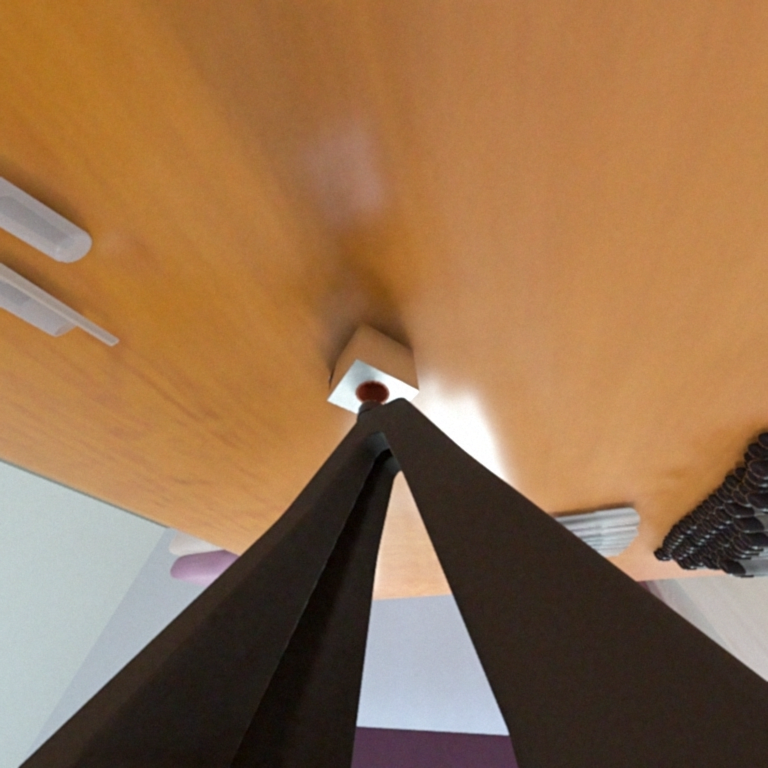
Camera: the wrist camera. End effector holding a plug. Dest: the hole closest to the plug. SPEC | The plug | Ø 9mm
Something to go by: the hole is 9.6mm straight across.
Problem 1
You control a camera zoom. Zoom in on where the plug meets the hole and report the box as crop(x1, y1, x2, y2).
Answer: crop(320, 330, 420, 430)
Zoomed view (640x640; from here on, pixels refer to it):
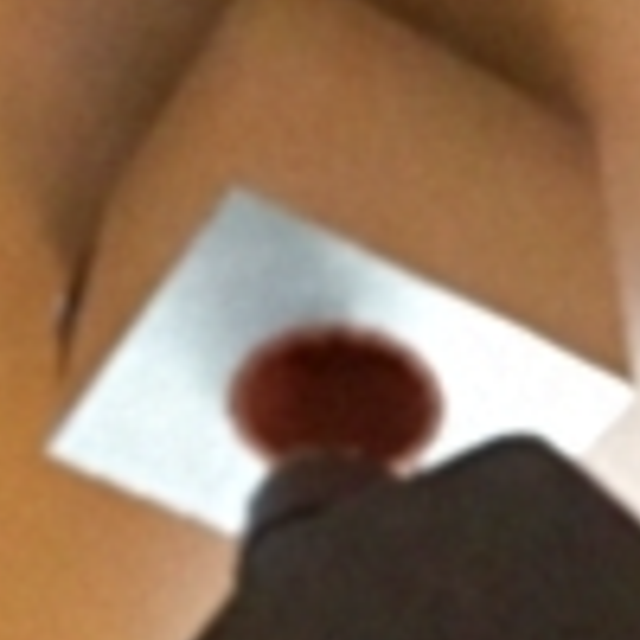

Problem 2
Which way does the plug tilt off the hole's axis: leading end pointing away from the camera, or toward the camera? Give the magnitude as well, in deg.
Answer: away, 10°

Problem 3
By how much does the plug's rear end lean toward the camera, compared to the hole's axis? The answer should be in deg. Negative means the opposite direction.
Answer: 10

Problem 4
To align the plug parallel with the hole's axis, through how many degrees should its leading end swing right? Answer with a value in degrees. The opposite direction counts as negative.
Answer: -1

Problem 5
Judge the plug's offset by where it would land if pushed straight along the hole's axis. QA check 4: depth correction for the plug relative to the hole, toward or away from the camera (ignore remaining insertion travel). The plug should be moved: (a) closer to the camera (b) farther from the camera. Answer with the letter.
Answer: a

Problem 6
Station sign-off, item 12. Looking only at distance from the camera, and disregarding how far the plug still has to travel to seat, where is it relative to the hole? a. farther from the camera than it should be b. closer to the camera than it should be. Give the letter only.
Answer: a
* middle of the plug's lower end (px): (332, 511)
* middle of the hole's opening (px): (337, 408)
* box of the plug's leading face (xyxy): [243, 437, 420, 580]
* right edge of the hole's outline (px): (433, 413)
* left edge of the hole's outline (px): (240, 403)
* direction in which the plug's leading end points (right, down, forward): [0.00, -0.51, 0.86]
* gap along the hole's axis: 3 mm
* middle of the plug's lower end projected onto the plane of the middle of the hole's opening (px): (334, 465)
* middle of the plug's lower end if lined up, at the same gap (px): (334, 454)
